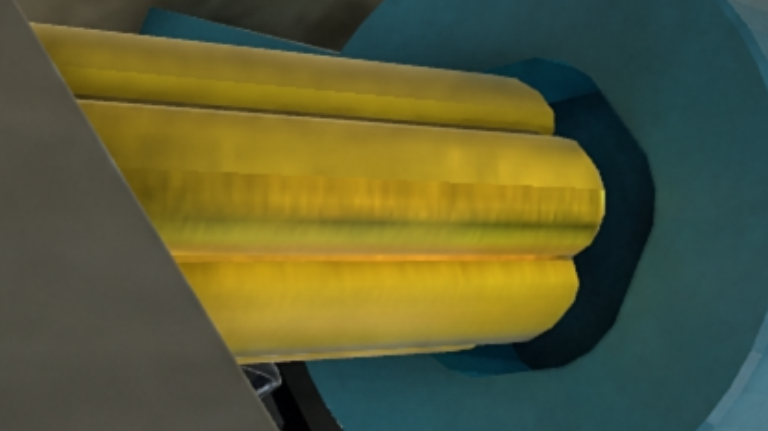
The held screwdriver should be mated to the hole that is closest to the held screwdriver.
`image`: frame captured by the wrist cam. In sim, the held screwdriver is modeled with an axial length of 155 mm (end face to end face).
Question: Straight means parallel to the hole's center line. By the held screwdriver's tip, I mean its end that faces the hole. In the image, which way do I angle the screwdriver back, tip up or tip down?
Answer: Tip down
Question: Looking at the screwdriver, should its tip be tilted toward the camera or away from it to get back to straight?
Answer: toward
